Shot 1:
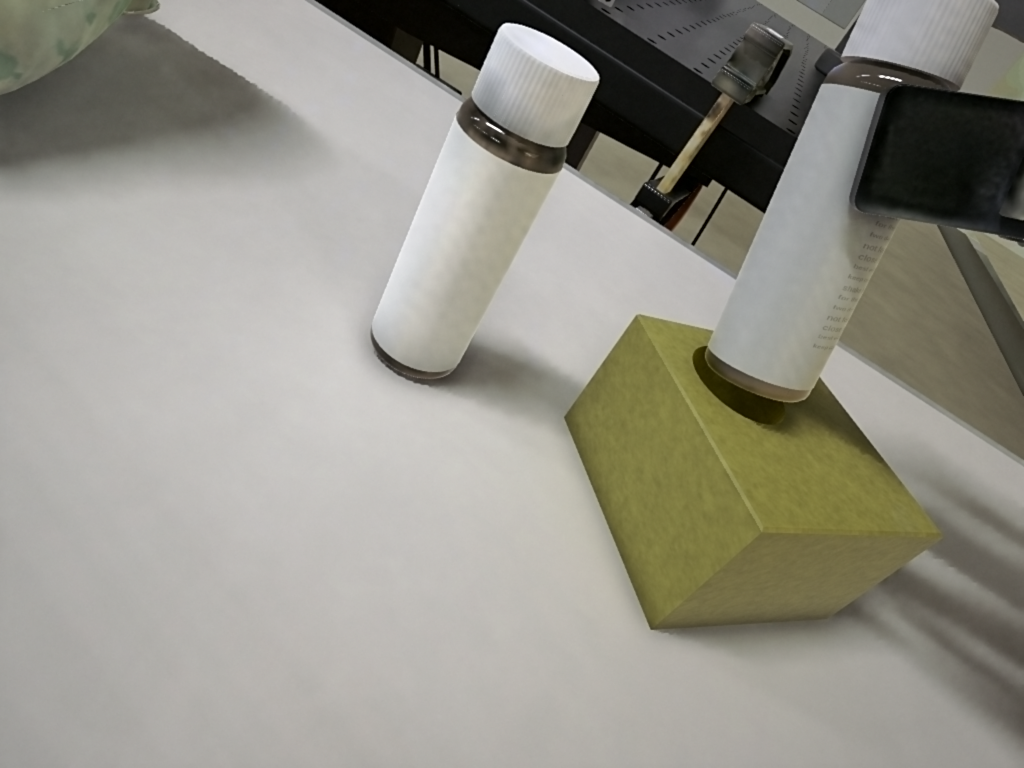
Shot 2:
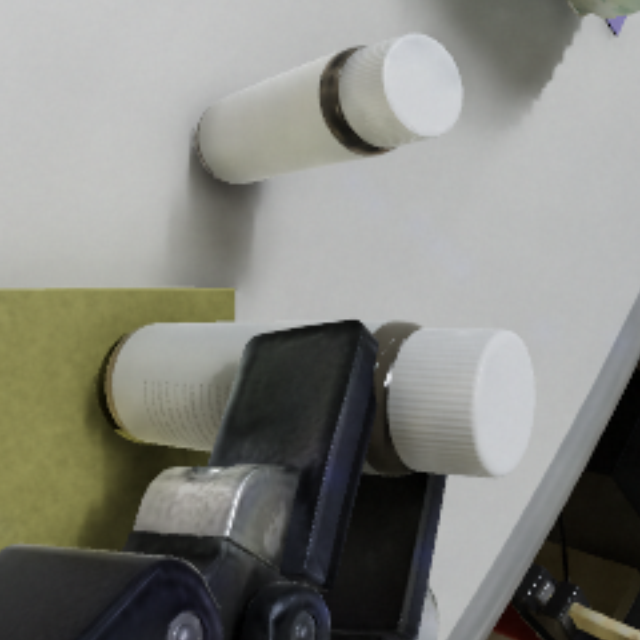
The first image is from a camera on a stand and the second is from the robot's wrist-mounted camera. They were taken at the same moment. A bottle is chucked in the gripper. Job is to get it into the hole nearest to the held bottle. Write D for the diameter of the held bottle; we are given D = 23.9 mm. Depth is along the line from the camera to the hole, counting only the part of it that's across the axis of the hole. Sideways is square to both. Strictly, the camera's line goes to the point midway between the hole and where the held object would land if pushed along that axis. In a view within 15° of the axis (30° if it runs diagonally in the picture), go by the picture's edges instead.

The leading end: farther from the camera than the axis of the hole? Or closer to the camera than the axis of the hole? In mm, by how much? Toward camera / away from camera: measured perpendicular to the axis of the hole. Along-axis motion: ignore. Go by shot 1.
Closer, 2.6 mm

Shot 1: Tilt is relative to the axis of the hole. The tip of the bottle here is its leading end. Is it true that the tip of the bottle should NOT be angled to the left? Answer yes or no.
no

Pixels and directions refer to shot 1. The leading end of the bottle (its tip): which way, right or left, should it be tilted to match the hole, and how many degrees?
Left, 16°

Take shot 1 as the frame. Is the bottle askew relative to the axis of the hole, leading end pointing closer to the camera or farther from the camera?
Closer
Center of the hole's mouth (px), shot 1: (738, 383)
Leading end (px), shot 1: (753, 379)
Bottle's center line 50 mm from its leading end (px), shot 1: (861, 151)
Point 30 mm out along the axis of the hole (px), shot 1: (830, 281)
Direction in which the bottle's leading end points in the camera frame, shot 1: [-0.28, 0.88, 0.39]
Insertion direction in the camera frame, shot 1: [-0.42, 0.69, 0.59]
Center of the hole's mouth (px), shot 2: (153, 385)
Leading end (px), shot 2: (148, 382)
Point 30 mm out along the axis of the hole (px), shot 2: (218, 405)
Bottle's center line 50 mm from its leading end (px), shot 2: (349, 395)
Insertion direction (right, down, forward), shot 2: [-0.55, -0.10, 0.83]
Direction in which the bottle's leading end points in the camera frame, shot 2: [-0.77, -0.03, 0.63]
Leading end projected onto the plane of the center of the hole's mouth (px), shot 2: (140, 380)
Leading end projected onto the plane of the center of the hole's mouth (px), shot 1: (741, 392)

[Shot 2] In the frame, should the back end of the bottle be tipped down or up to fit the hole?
down
